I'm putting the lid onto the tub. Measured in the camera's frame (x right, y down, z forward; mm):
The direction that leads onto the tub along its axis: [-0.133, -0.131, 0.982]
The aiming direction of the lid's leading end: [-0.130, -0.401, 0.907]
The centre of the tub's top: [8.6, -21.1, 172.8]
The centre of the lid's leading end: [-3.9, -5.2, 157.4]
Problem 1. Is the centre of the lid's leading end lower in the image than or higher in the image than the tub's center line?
Lower

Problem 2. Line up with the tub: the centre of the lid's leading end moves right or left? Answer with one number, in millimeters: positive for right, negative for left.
15

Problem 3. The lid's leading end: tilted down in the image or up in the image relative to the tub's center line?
Up
